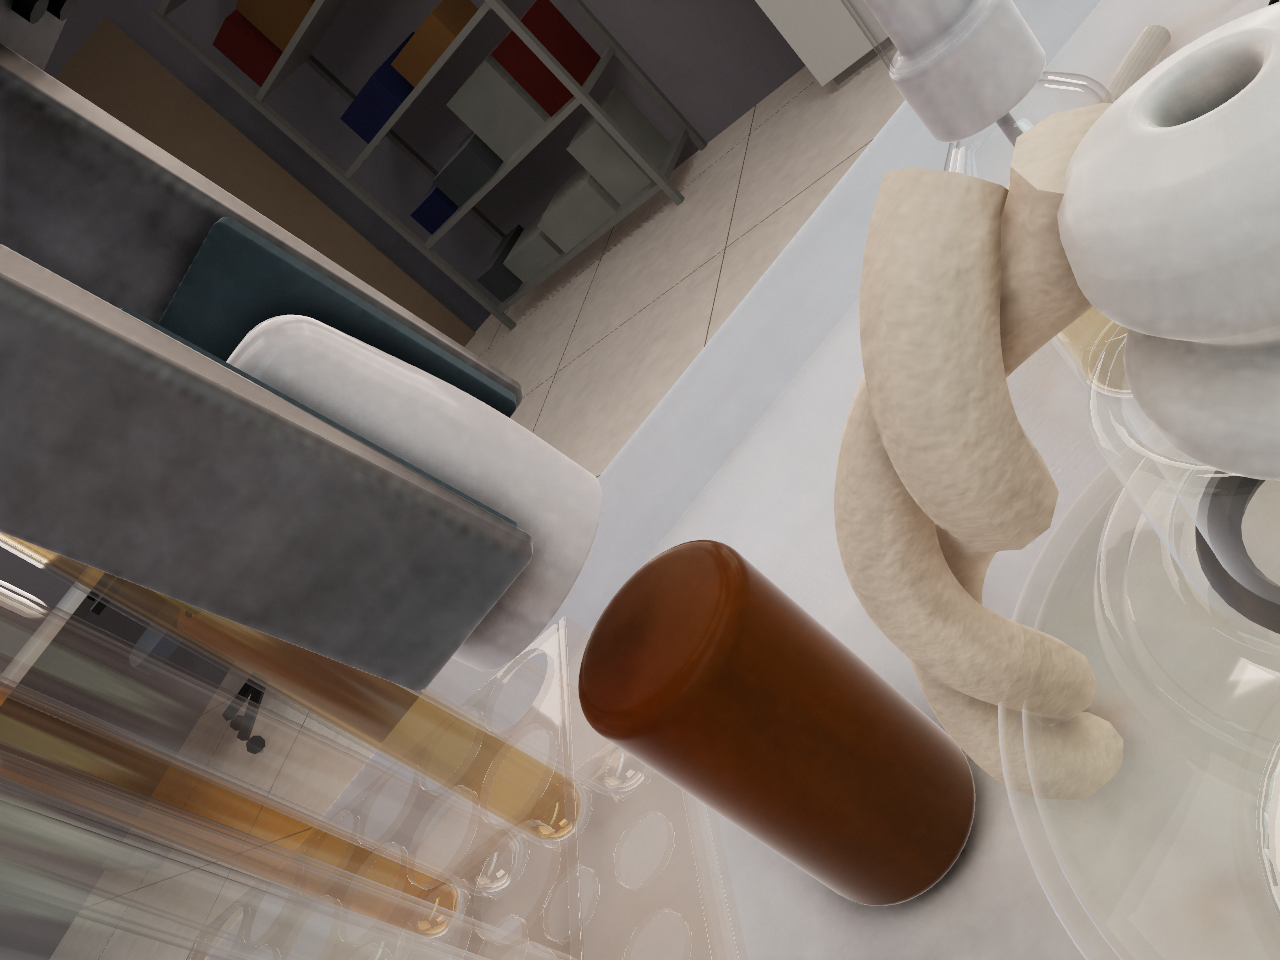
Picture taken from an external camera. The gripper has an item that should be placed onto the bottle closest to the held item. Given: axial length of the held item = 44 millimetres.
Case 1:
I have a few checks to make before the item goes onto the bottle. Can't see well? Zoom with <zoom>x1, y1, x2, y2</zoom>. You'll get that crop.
<zoom>440, 430, 860, 850</zoom>
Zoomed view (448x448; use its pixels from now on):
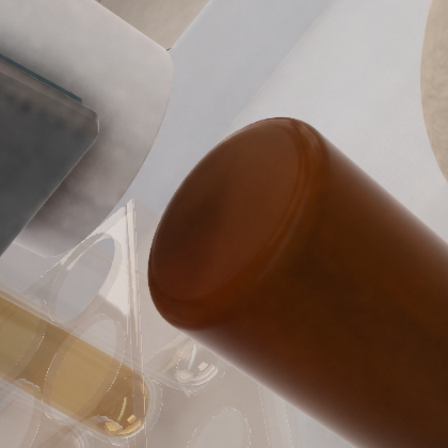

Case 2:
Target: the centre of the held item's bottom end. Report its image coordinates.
(100, 148)

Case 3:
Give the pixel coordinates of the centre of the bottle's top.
(221, 209)

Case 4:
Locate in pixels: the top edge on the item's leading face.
(163, 47)

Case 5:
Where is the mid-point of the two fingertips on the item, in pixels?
(36, 94)

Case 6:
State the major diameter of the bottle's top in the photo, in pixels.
231

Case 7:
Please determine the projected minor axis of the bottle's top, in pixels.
120

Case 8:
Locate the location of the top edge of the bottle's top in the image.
(288, 116)

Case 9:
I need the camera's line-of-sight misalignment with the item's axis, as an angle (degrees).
70

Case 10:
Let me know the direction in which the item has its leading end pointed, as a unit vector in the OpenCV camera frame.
[0.77, 0.51, 0.38]

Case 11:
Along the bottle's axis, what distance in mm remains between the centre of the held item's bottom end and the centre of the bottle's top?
18.0 mm

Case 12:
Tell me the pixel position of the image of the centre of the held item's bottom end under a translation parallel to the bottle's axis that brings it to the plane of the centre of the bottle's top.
(202, 222)

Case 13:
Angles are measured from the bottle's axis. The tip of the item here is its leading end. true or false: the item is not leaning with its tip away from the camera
true

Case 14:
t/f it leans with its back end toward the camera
false

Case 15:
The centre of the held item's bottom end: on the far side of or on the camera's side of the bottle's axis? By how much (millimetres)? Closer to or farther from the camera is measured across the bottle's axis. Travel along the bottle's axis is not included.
2.0 mm to the far side

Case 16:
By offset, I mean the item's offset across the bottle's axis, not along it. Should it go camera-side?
Yes.
